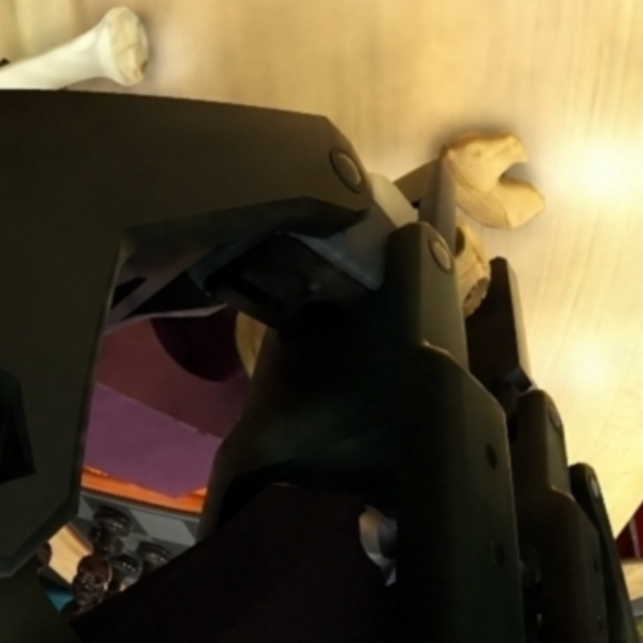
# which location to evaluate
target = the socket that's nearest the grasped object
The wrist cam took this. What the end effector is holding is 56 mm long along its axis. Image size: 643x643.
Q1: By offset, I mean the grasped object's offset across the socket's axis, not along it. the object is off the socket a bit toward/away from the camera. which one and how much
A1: away, 6.1 mm
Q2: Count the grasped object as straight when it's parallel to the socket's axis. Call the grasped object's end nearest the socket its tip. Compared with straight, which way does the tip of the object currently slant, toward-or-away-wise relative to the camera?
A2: Toward the camera
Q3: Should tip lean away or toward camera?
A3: away
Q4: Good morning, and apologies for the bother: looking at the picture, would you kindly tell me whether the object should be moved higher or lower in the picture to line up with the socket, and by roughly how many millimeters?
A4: Higher, by 17.4 mm
